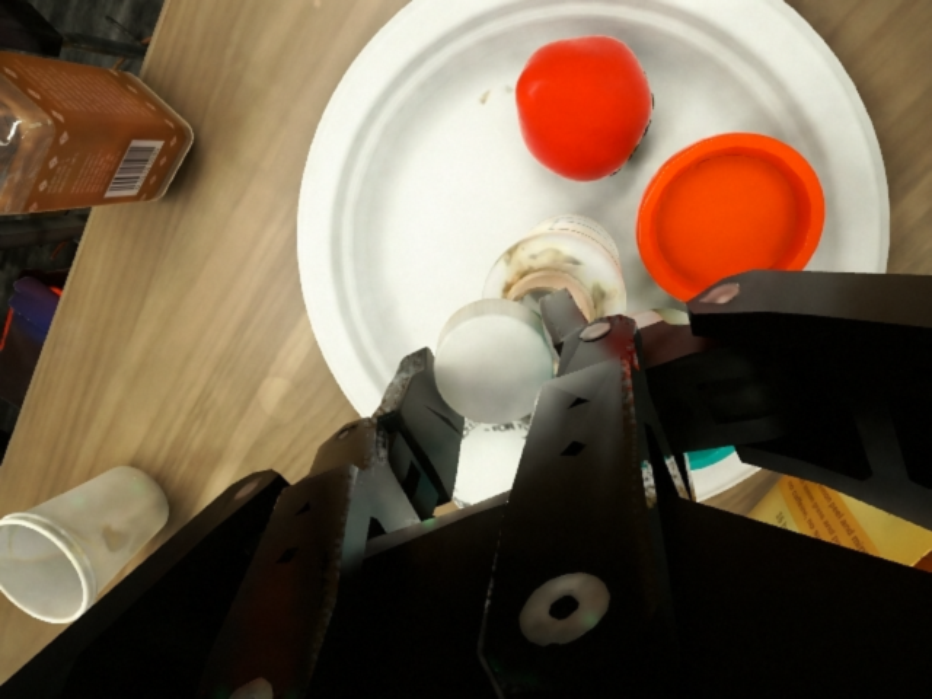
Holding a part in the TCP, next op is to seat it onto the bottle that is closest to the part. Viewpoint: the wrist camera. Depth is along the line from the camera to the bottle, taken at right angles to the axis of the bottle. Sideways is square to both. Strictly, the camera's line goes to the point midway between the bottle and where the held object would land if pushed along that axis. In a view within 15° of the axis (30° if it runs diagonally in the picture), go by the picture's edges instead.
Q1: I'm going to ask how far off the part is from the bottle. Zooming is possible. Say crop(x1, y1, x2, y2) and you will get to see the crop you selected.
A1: crop(380, 210, 620, 450)
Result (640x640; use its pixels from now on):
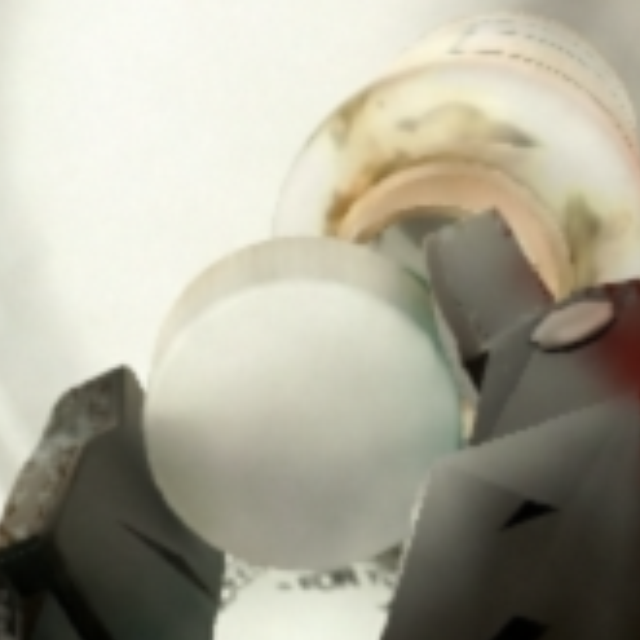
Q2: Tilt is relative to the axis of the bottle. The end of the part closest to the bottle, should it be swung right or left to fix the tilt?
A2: It should be swung right.
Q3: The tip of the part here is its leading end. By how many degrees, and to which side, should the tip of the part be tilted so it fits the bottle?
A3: 10° to the right
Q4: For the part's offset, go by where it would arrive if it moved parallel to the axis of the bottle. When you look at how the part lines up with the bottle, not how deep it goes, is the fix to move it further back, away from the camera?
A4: No
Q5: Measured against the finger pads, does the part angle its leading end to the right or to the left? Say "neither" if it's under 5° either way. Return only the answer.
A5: neither
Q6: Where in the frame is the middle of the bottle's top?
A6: (435, 311)
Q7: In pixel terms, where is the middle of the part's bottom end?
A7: (304, 381)
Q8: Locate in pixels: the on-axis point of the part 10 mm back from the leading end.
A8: (302, 427)
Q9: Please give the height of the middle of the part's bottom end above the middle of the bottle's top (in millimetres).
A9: 18
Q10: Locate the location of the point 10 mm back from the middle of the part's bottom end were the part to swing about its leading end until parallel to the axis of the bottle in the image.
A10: (280, 420)
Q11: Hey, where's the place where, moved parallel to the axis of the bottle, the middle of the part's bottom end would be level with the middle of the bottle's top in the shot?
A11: (338, 325)
